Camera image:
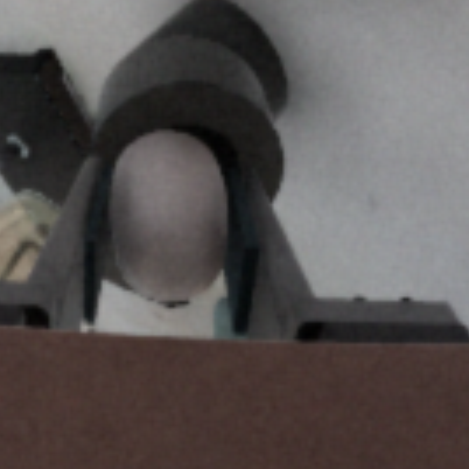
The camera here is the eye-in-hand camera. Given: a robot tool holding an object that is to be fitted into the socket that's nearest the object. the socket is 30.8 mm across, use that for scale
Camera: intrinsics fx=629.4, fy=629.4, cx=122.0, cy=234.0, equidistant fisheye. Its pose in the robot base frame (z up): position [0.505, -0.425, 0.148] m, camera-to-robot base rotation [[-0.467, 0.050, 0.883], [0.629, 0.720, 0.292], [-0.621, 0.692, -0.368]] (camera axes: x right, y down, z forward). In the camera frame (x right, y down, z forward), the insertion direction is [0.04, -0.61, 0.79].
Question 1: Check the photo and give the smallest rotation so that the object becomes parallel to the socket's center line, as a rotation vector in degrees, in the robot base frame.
[-4, 5, -5]
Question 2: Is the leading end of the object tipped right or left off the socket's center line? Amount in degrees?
left, 1°
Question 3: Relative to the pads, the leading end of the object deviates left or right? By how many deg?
left, 1°
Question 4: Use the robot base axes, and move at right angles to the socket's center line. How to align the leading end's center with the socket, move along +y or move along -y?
+y
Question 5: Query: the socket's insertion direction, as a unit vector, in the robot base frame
[0.65, -0.18, -0.74]
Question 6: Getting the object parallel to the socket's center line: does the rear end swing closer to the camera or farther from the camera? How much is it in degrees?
farther, 8°
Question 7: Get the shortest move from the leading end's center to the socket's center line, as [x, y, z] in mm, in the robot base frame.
[-2.7, 3.7, -3.3]
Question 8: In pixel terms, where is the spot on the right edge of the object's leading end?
(220, 177)
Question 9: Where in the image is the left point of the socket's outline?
(132, 176)
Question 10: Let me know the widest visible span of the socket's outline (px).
109 px
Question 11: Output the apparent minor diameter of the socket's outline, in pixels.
92 px
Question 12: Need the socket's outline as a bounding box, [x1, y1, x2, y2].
[131, 124, 241, 217]
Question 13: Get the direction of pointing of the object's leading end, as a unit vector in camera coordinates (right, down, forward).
[0.04, -0.49, 0.87]
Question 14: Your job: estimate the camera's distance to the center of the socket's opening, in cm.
17.8 cm
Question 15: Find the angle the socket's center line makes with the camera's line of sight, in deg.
32°
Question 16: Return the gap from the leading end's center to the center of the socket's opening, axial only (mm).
4 mm
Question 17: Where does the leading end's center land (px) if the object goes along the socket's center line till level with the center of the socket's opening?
(166, 172)
